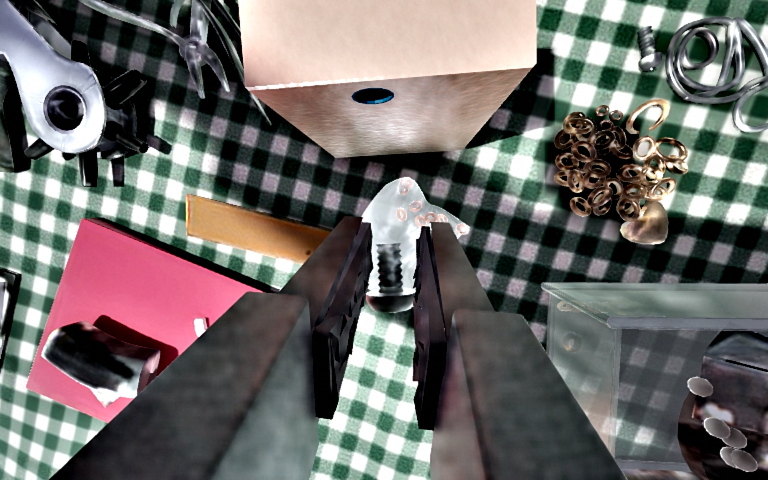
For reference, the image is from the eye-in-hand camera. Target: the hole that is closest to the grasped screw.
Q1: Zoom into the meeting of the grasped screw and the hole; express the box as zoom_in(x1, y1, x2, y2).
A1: zoom_in(250, 0, 600, 350)
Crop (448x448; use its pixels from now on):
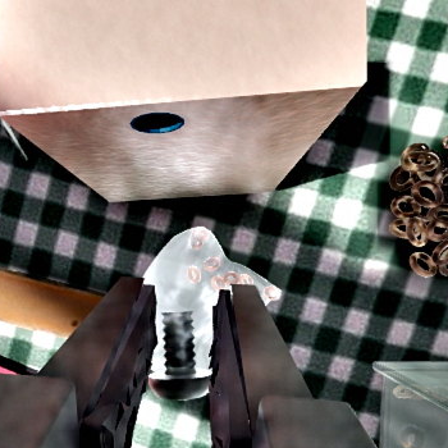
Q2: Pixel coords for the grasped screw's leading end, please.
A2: [177, 312]
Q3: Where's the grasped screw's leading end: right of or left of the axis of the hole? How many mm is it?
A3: Right, 2.0 mm
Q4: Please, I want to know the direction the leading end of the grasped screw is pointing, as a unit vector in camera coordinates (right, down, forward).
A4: [-0.05, -1.00, 0.01]
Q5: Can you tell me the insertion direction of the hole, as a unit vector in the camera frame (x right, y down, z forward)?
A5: [-0.04, -1.00, -0.08]
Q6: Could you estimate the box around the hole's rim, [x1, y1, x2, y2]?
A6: [133, 113, 180, 132]
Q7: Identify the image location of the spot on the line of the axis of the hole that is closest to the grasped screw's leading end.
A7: [166, 314]
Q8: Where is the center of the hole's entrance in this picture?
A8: [157, 123]
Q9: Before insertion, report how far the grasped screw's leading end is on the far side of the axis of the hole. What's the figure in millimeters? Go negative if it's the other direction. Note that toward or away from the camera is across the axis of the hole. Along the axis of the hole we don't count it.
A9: 3.7
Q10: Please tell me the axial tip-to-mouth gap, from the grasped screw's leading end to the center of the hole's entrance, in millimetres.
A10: 32.5 mm
